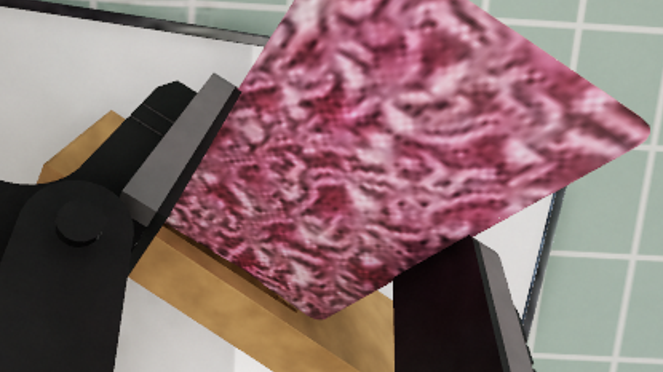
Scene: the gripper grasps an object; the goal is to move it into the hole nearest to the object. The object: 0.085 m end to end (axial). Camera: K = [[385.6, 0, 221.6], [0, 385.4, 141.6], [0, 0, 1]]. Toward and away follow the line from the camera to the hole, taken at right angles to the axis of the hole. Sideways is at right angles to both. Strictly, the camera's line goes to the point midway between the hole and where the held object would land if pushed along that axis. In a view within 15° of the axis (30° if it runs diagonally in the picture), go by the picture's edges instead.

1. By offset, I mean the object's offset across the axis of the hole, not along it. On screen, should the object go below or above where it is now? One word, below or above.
above
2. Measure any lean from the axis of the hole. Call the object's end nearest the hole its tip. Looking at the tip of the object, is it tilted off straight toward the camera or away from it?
Away
